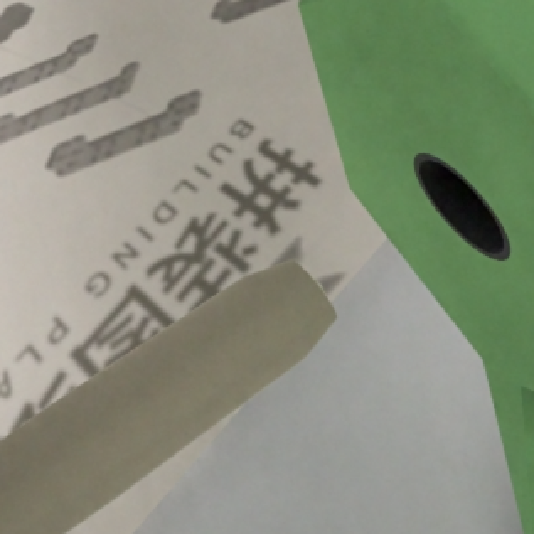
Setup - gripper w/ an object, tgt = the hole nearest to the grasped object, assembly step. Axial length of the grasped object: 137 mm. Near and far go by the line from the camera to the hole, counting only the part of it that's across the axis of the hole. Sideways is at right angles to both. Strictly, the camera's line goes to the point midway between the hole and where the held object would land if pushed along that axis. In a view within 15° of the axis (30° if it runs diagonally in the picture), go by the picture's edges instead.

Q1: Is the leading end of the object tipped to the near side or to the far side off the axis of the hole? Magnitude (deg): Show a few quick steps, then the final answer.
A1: If it were straight, the object would be seen about 76° from end-on
It's seen about 77° from end-on
Its tail end leans 77 - 76 = 1° to the far side, so its leading end points to the near side
=> Near side, 1°
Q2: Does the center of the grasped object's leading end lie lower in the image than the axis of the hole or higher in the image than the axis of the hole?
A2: Higher
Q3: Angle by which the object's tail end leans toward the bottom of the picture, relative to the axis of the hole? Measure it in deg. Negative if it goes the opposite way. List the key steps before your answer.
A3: Leading end at [320, 284]
30 mm back along its center line: [64, 464]
If it were straight, that would be at [63, 463]
The difference has a component of 1.1 px toward the bottom of the picture
At about 10.72 px/mm, that's 1.1 / 10.72 = 0.1 mm
Its tail end leans asin(0.1 / 30) = 0° that way
=> 0
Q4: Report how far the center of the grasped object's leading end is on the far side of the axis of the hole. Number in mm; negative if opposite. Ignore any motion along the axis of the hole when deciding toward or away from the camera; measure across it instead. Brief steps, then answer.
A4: Leading end at [320, 284], hole at [460, 206]
Gap along the axis ≈ 15.6 mm
Pushed straight in, it lands at [434, 204]
Its miss has a component of 19.4 px to the far side
Scale that way ≈ 3.42 px/mm
Offset = 19.4 / 3.42 = 5.7 mm
=> 5.7
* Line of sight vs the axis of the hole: 68°
